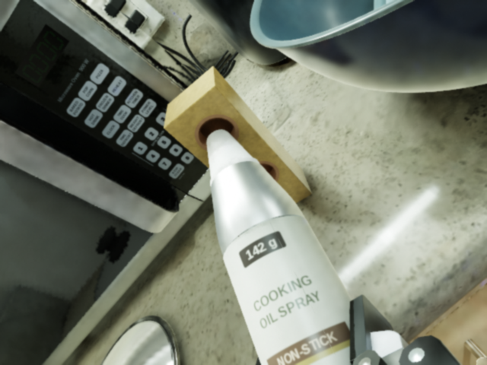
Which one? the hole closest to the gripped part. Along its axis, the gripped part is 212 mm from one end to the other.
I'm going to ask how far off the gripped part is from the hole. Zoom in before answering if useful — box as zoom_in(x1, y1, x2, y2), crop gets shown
zoom_in(140, 90, 260, 210)
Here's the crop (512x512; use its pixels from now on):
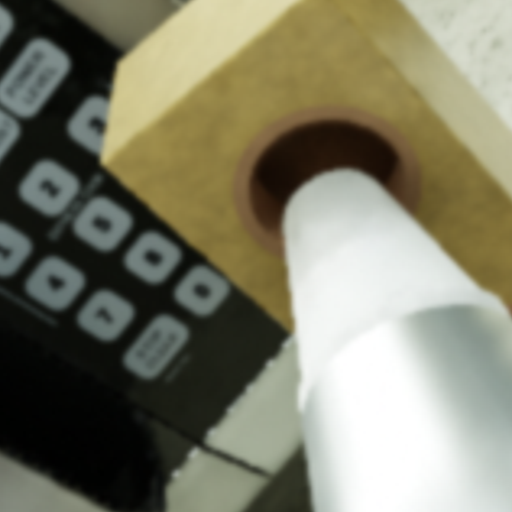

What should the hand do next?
Swing the gripped part's rear end 15° left and 14° towards the camera, pivoting on its leading end. Then guide it straight in.

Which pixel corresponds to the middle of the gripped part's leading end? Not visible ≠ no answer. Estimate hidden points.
(329, 200)

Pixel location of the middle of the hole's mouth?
(327, 189)

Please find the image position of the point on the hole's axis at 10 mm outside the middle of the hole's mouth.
(330, 219)

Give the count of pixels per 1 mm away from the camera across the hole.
5.0

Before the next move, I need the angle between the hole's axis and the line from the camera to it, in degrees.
31°

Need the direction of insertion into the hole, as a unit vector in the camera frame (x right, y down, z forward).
[-0.10, -0.63, 0.77]

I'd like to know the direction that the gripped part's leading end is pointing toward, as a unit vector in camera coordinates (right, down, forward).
[-0.35, -0.75, 0.56]

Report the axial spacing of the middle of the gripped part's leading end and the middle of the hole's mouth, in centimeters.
0.32 cm

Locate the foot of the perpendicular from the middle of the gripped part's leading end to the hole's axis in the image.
(328, 198)

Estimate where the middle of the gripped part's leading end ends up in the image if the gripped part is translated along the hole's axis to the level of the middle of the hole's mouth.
(328, 191)
